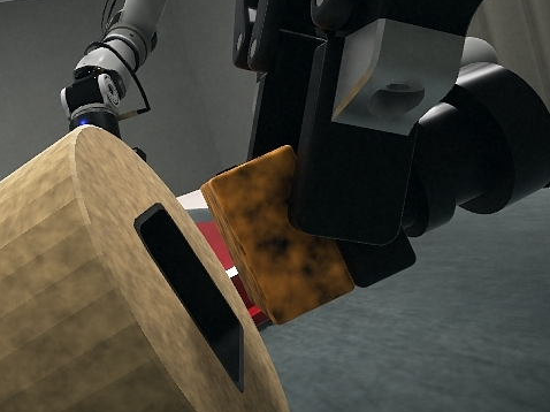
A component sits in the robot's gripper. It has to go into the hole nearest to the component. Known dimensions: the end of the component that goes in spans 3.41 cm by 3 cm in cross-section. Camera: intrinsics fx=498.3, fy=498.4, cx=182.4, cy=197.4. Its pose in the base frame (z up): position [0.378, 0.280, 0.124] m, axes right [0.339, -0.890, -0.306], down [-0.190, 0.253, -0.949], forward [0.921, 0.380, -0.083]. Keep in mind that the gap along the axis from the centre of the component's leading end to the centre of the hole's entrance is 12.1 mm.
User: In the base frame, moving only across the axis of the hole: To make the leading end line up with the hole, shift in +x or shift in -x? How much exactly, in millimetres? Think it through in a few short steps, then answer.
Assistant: Move down in the image ≈ 2.3 mm, along [-0.12, -0.30, -0.95]
Move away from the camera ≈ 1.4 mm, along [0.97, 0.18, -0.18]
x: 2.3 × -0.12 + 1.4 × 0.97 = 1.1 mm
So: +x, 1.1 mm

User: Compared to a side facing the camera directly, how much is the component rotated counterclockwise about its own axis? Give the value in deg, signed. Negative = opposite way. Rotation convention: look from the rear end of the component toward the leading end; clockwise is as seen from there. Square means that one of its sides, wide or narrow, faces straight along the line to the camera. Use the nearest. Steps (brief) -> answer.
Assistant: Across its leading end, its midline runs from [203, 183] to [262, 314]
Square to the camera, that would run from [203, 184] to [264, 315]
So it's rolled about 7° counterclockwise
So: +7

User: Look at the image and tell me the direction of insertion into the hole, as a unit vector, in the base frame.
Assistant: [-0.23, 0.94, -0.27]

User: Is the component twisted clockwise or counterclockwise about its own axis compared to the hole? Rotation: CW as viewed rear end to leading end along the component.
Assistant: Clockwise

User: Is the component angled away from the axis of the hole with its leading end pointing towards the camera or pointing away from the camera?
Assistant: Towards

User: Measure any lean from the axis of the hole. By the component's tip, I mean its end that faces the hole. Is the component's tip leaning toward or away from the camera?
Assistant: It's leaning toward the camera.

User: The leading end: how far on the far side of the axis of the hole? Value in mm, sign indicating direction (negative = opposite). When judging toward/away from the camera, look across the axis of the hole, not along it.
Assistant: -1.4

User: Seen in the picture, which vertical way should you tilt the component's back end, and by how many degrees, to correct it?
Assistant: Up, 6°

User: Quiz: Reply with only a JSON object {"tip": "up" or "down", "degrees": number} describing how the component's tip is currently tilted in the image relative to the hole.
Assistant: {"tip": "up", "degrees": 6}

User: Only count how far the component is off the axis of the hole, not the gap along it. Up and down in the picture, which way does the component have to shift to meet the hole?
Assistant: Down

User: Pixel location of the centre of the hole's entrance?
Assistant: [195, 283]

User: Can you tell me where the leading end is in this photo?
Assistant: [233, 248]

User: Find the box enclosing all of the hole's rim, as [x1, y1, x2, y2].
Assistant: [135, 205, 240, 386]

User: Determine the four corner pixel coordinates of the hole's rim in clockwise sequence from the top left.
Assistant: [135, 229], [162, 205], [240, 323], [238, 386]

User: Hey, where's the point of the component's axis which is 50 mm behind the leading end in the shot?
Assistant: [424, 160]

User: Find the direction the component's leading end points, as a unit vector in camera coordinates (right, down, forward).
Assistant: [-0.91, 0.41, -0.06]

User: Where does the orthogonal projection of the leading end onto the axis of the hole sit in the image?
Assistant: [239, 257]

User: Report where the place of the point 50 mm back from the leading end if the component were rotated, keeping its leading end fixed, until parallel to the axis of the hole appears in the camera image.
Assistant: [432, 127]

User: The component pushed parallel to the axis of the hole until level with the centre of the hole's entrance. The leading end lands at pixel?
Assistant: [189, 275]

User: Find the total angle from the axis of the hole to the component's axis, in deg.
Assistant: 16 deg
